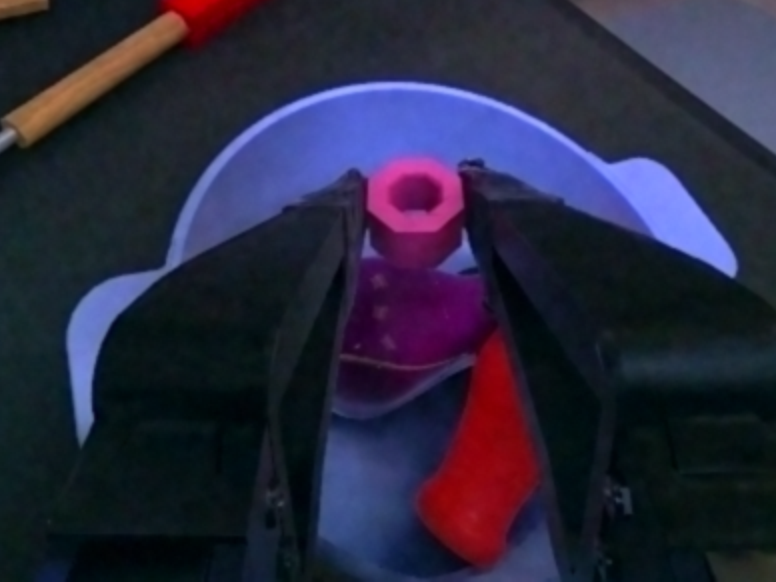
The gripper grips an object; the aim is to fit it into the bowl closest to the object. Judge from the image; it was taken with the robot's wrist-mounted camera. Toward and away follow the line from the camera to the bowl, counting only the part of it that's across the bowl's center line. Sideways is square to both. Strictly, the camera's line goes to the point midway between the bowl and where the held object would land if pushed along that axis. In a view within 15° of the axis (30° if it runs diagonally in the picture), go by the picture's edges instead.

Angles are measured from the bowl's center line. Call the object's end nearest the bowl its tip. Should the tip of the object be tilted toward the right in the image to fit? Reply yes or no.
no
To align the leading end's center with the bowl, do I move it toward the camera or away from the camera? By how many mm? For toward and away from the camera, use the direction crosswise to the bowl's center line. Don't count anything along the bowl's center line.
Toward, 2 mm
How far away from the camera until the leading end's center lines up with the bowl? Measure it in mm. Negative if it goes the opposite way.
-2
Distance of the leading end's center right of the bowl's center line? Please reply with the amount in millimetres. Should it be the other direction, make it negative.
-10
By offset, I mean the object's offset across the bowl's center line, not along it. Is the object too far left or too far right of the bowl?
left
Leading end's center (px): (415, 231)
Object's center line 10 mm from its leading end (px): (414, 202)
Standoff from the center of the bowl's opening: 6 mm
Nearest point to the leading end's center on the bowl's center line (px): (452, 258)
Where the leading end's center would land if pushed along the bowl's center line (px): (409, 244)
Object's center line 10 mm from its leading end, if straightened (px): (426, 205)
